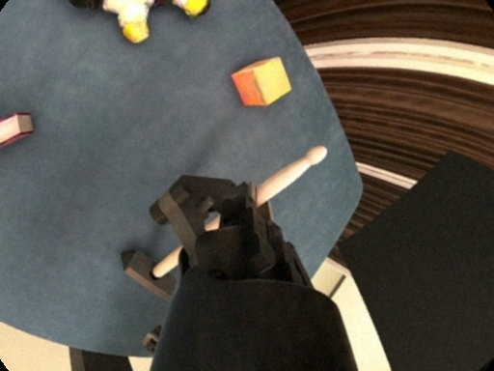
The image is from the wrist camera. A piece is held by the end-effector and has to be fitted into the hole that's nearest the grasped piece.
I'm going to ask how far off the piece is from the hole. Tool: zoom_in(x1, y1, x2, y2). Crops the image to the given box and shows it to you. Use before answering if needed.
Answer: zoom_in(120, 220, 220, 320)
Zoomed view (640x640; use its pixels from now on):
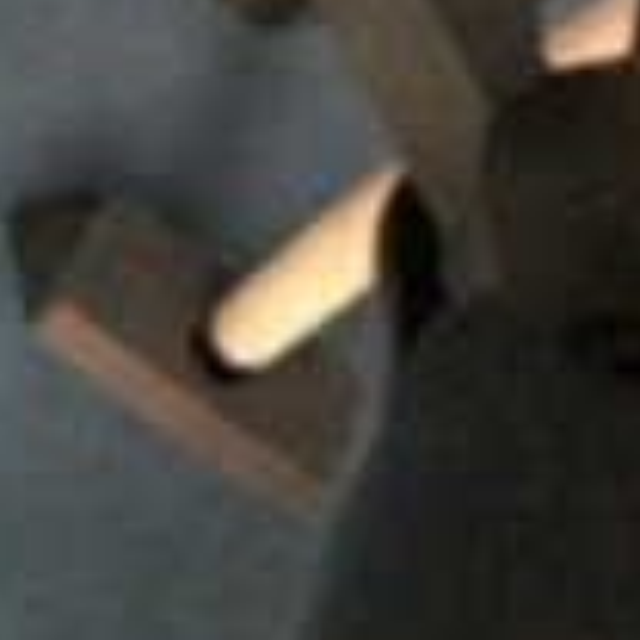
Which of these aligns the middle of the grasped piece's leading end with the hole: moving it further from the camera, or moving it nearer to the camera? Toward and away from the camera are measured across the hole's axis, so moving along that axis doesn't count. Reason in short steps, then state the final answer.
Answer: Leading end at [238, 337], hole at [221, 348]
Gap along the axis ≈ 0.9 mm
Pushed straight in, it lands at [235, 339]
Its miss has a component of 17.0 px further from the camera
Scale that way ≈ 3.6 px/mm
Offset = 17.0 / 3.6 = 4.7 mm
Final answer: nearer
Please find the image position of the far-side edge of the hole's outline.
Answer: [245, 332]
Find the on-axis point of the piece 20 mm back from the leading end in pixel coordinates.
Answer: [288, 300]
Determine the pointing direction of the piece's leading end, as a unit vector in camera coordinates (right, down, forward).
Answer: [-0.75, 0.60, 0.29]
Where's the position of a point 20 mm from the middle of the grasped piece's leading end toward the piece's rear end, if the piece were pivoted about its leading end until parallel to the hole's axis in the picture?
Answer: [291, 300]
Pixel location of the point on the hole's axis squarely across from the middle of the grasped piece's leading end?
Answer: [223, 346]
